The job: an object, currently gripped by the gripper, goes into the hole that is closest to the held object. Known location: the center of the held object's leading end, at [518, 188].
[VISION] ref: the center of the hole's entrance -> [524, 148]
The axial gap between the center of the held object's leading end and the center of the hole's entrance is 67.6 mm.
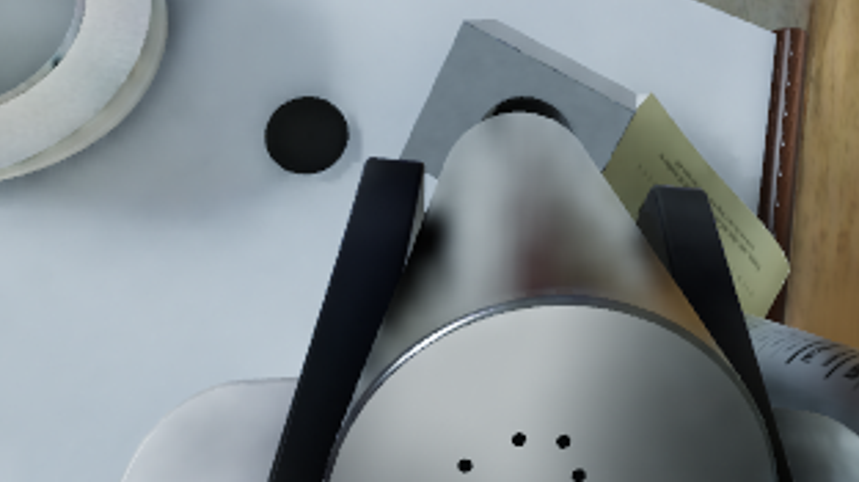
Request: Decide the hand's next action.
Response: Tilt the object's tail end 14° to the left, pivoting on its leading end. Shift the object 12.6 mm to the left and 8.2 mm toward the bottom of the picture. Then slide it straight in.
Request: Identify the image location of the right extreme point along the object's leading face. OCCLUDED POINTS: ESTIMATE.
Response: [595, 187]
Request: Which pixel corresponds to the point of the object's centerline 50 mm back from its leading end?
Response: [532, 313]
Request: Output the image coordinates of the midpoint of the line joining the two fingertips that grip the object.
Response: [528, 217]
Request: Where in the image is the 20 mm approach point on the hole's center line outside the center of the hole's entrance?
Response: [510, 164]
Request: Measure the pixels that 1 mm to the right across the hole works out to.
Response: 3.0
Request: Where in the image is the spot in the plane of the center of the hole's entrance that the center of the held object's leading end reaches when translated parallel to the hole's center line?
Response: [563, 125]
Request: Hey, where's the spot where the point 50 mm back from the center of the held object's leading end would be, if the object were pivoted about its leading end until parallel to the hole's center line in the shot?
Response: [428, 317]
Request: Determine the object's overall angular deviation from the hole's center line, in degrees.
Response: 14°
